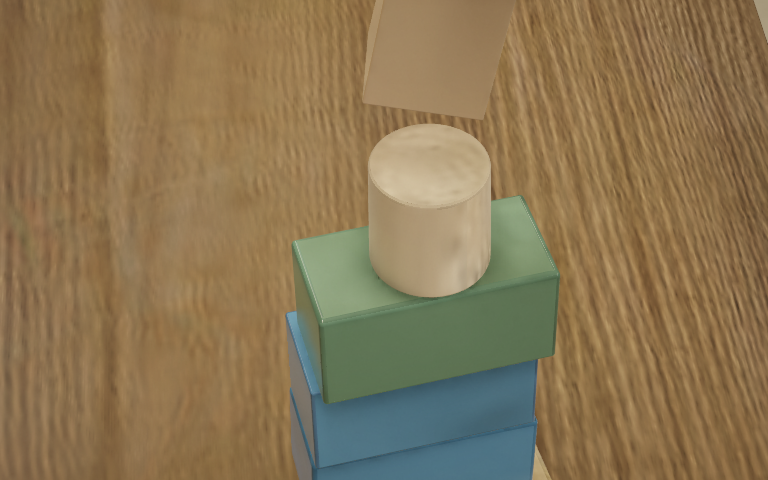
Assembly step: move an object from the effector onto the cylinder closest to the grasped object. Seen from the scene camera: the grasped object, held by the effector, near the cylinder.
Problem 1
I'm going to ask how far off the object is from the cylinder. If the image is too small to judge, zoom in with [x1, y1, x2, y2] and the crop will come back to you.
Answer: [250, 0, 640, 390]
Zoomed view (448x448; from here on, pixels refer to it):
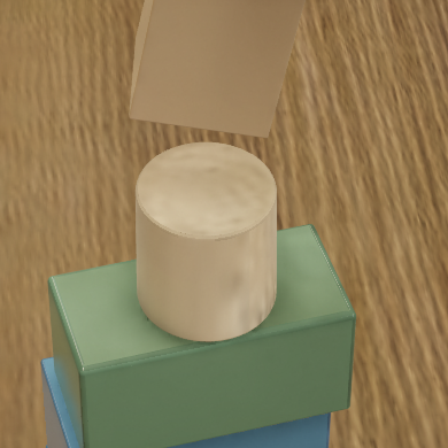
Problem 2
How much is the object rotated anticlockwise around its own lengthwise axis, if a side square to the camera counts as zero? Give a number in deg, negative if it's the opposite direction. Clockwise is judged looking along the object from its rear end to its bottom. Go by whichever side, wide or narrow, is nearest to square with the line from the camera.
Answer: +9
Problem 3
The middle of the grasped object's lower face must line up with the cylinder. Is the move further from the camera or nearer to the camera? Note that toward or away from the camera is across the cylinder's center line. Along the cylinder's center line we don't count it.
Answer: further
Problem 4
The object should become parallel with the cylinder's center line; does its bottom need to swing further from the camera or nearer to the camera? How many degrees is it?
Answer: 8° nearer
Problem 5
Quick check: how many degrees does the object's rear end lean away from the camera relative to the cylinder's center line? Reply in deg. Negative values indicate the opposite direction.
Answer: -8
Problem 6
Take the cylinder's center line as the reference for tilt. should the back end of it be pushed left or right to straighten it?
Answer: left
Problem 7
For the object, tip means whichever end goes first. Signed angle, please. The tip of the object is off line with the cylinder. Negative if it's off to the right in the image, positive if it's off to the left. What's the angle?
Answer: 10°
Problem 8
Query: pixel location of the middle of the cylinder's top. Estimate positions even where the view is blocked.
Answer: [205, 187]
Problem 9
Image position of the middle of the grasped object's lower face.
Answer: [200, 93]
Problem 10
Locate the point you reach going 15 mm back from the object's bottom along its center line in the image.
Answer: [213, 42]
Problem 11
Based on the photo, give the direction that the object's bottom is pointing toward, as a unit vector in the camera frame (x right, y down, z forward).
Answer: [-0.16, 0.59, 0.79]
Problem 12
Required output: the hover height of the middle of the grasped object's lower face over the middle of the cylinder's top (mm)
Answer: 26.8
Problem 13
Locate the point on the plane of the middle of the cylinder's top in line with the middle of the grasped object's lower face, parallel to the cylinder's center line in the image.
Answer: [200, 193]
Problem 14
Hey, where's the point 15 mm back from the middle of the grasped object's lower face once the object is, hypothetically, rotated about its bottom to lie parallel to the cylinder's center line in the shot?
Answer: [199, 34]
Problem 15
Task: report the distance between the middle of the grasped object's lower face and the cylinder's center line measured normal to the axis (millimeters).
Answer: 2.1
